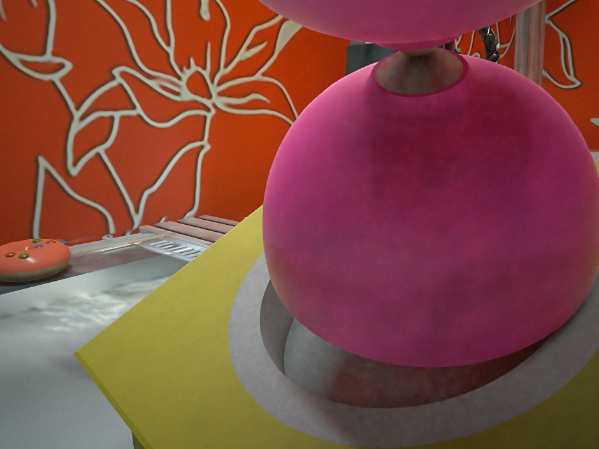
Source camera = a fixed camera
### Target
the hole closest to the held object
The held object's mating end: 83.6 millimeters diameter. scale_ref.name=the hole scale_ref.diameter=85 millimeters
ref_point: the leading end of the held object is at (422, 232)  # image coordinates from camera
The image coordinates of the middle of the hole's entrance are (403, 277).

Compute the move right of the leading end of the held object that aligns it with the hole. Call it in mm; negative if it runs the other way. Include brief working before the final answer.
Leading end at (422, 232), hole at (403, 277)
Gap along the axis ≈ 11.4 mm
Pushed straight in, it lands at (431, 264)
Its miss has a component of 31.0 px right
Scale that way ≈ 3.73 px/mm
Offset = 31.0 / 3.73 = 8.3 mm
Answer: -8.3
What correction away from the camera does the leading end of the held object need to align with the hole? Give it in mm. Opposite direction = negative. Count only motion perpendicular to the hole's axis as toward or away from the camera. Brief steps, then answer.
Leading end at (422, 232), hole at (403, 277)
Gap along the axis ≈ 11.4 mm
Pushed straight in, it lands at (431, 264)
Its miss has a component of 4.4 px farther from the camera
Scale that way ≈ 2.41 px/mm
Offset = 4.4 / 2.41 = 1.8 mm
Answer: -1.8
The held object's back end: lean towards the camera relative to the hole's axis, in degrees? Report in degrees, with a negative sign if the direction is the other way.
8
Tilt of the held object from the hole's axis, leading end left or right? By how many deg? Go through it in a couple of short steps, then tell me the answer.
Leading end at (422, 232)
50 mm back along its center line: (418, 59)
If it were straight, that would be at (370, 58)
The difference has a component of 43.9 px right
At about 4.9 px/mm, that's 43.9 / 4.9 = 9.0 mm
Its back end leans asin(9.0 / 50) = 10° that way, so its leading end points left
Answer: 10° left
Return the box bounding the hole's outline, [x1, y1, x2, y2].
[260, 184, 575, 407]
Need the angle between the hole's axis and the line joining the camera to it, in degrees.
49
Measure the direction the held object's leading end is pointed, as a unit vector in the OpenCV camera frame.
[0.19, 0.70, 0.69]
